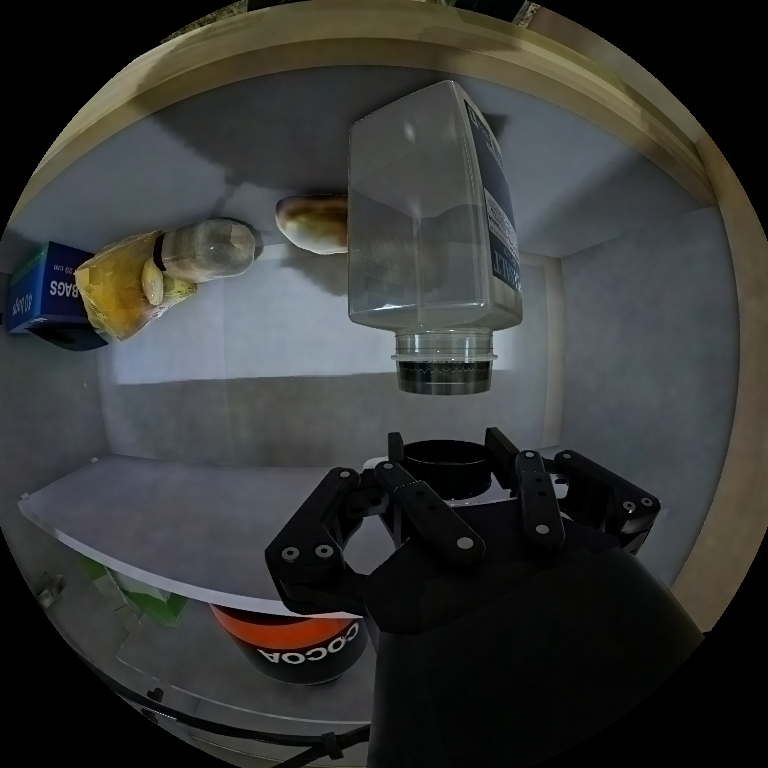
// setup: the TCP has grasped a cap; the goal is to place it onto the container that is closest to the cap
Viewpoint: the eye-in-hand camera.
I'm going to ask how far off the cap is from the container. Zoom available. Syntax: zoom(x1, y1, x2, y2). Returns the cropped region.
zoom(360, 360, 520, 520)
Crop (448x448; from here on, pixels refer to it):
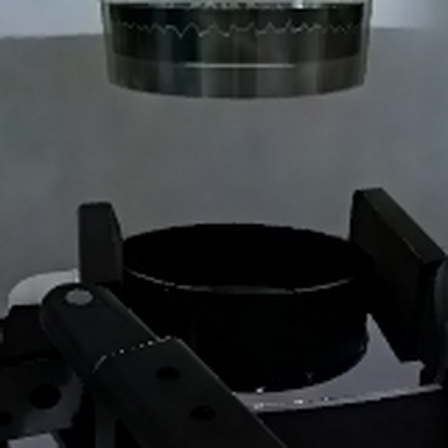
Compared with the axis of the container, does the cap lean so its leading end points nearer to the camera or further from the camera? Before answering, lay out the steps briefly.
Leading end at (242, 252)
10 mm back along its center line: (240, 299)
If it were straight, that would be at (240, 297)
The difference has a component of 1.9 px nearer to the camera
At about 1.96 px/mm, that's 1.9 / 1.96 = 1.0 mm
Its rear end leans asin(1.0 / 10) = 6° that way, so its leading end points further from the camera
Final answer: further
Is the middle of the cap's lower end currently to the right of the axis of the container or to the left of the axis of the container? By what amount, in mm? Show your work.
Leading end at (242, 252), container at (236, 77)
Gap along the axis ≈ 36.7 mm
Pushed straight on, it lands at (246, 74)
Its miss has a component of 10.8 px to the right
Scale that way ≈ 5.2 px/mm
Offset = 10.8 / 5.2 = 2.1 mm
Final answer: 2.1 mm right
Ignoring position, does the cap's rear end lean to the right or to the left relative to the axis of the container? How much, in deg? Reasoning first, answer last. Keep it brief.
Leading end at (242, 252)
10 mm back along its center line: (240, 299)
If it were straight, that would be at (240, 297)
The difference has a component of 0.3 px to the left
At about 4.8 px/mm, that's 0.3 / 4.8 = 0.1 mm
Its rear end leans asin(0.1 / 10) = 1° that way, so its leading end points to the right
Final answer: 1° left
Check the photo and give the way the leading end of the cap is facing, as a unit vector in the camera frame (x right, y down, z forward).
[0.00, -1.00, -0.04]
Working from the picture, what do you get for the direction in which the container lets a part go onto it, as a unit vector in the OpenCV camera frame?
[-0.02, -0.99, -0.13]
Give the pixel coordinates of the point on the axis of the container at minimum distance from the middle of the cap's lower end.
(231, 260)
